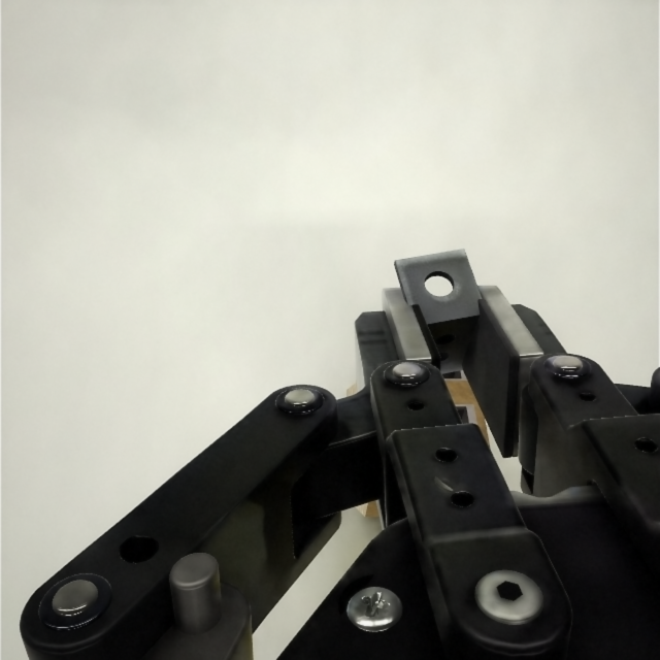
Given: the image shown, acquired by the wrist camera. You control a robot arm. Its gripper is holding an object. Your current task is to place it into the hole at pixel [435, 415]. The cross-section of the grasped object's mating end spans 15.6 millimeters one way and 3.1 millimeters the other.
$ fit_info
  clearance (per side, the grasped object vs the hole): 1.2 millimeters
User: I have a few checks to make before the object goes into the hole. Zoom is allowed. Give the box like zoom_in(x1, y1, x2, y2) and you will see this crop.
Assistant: zoom_in(290, 310, 520, 540)
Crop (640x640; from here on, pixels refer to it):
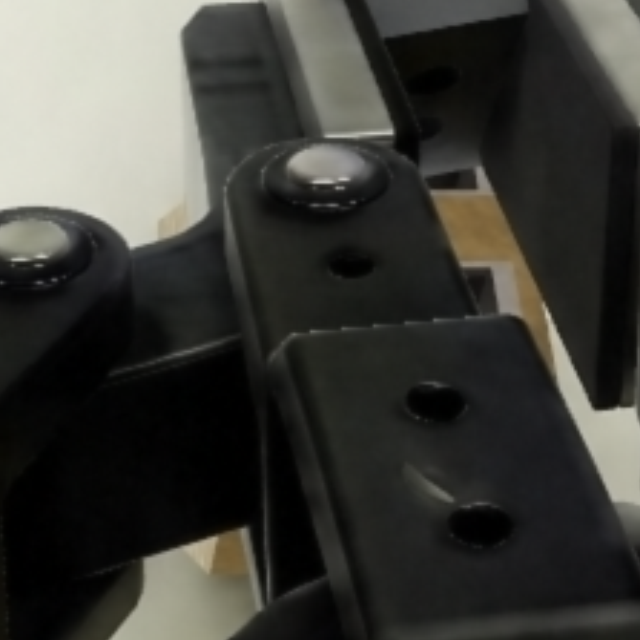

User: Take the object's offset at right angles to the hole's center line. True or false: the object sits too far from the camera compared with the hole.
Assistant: False

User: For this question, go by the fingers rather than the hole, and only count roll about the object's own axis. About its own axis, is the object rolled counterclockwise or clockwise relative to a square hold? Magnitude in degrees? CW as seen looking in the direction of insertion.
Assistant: Counterclockwise, 7.5 degrees

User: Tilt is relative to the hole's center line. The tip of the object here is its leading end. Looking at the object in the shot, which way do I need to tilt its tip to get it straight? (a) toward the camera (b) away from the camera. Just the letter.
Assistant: a

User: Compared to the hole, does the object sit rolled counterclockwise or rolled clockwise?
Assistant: Counterclockwise

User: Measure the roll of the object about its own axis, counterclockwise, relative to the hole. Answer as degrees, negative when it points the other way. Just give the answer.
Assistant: 9.5

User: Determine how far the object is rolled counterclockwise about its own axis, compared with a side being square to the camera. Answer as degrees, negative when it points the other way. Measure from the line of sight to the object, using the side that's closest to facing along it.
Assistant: 30.0

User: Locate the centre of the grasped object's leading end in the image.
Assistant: (397, 165)

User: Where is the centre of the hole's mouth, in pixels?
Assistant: (405, 292)

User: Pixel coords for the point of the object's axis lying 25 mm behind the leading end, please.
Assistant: (440, 19)

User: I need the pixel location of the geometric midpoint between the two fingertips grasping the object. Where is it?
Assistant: (405, 36)

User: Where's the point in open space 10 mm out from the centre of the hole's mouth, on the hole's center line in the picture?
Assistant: (422, 241)

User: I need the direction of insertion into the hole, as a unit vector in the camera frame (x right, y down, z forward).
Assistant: [-0.05, 0.58, 0.81]

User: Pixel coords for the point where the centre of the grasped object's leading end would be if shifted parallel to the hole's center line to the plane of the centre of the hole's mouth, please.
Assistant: (349, 330)
